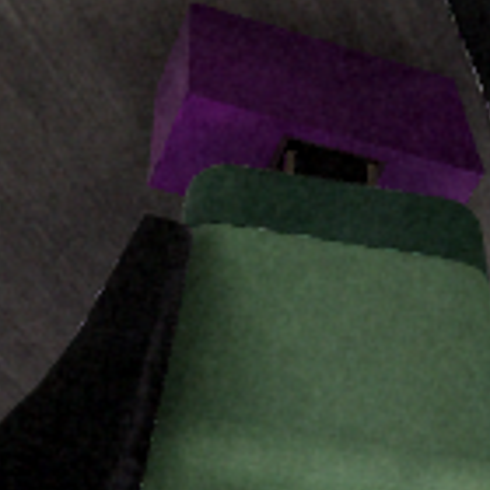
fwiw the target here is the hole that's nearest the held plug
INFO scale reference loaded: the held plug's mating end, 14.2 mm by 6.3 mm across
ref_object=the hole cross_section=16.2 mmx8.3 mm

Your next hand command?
Swing the held plug's rear end 7° right, pivoting on its leading end. Roll it 12° clockwise, as seen from its rear end. Move the held plug 5.8 mm to the far side. Then guide it straight in.

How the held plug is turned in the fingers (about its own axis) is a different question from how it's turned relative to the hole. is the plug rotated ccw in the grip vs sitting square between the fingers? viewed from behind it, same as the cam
yes

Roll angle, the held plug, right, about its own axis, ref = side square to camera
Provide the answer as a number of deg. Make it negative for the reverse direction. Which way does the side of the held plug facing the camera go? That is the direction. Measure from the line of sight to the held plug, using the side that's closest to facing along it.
8

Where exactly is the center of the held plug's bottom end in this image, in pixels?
(328, 169)

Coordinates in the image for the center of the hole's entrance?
(325, 169)

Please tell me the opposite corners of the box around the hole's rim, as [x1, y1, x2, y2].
[270, 138, 379, 198]

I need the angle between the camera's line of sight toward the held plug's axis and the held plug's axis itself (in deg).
40

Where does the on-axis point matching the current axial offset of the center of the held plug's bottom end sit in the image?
(329, 197)

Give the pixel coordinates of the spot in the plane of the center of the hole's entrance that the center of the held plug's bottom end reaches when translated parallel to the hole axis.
(324, 142)
